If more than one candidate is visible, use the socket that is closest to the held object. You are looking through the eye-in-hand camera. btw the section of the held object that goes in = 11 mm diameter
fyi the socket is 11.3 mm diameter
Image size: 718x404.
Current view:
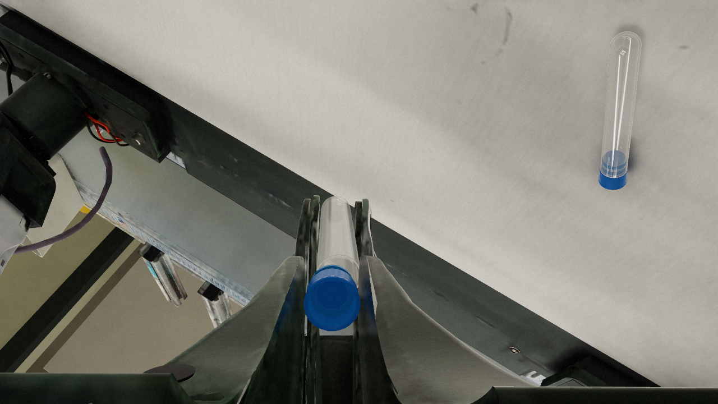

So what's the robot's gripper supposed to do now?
Tilt the held object's tail end 6° away from the camera, pivoting on its leading end. Move the held object 1.8 mm right. Then slide it straight in.
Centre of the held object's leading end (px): [332, 284]
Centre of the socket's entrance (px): [338, 276]
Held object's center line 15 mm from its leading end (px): [332, 302]
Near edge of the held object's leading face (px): [331, 263]
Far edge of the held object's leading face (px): [332, 304]
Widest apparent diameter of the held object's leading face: 43 px
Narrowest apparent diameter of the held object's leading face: 41 px
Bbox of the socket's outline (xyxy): [317, 256, 360, 296]
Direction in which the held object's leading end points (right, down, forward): [-0.05, -0.13, 0.99]
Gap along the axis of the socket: 4.6 mm
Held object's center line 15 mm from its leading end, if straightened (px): [332, 308]
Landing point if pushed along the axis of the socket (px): [332, 277]
